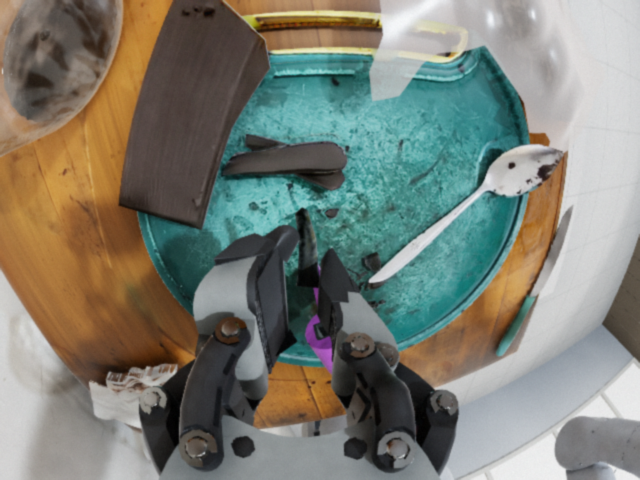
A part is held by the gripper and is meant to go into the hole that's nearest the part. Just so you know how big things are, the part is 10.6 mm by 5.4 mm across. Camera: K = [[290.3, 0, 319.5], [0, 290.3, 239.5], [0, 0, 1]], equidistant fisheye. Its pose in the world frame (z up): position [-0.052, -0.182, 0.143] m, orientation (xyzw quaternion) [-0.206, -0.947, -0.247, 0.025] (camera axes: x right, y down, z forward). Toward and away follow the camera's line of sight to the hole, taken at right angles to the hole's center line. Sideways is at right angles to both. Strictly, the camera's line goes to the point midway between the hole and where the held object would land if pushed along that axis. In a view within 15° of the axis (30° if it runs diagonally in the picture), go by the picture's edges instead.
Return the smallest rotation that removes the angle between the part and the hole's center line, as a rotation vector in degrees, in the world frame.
[7, 0, 20]

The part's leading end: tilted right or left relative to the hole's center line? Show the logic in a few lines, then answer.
Leading end at (308, 284)
30 mm back along its center line: (304, 230)
If it were straight, that would be at (279, 232)
The difference has a component of 23.1 px right
At about 2.45 px/mm, that's 23.1 / 2.45 = 9.4 mm
Its back end leans asin(9.4 / 30) = 18° that way, so its leading end points left
=> left

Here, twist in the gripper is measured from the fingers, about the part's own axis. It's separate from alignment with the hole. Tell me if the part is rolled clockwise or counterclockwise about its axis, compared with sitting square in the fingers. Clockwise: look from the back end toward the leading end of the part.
clockwise

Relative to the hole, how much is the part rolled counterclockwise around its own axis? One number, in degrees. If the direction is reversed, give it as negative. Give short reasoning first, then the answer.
Across its leading end, its midline runs from (296, 284) to (319, 285)
Matched to the hole, that would run from (296, 286) to (319, 283)
So it's rolled about 16° clockwise
=> -16

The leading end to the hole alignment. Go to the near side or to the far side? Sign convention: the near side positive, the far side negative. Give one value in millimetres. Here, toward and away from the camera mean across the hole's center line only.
0.4

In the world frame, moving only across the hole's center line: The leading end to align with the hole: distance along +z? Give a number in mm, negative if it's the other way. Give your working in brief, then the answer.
Move right ≈ -0.3 mm, along [-0.98, 0.00, -0.19]
Move to the far side ≈ -0.4 mm, along [0.19, 0.00, -0.98]
z: -0.3 × -0.19 + -0.4 × -0.98 = 0.4 mm
=> 0.4

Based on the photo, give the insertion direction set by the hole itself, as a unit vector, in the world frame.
[0.00, 1.00, 0.00]

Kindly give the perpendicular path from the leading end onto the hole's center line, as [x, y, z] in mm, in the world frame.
[0.2, 0.0, 0.5]

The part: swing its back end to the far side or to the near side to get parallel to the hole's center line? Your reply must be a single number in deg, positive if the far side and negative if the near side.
11

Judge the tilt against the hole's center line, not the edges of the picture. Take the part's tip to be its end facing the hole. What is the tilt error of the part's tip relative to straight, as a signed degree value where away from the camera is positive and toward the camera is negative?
+11°
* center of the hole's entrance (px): (331, 326)
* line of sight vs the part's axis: 47°
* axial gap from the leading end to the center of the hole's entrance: 30.4 mm
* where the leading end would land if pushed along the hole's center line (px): (331, 325)
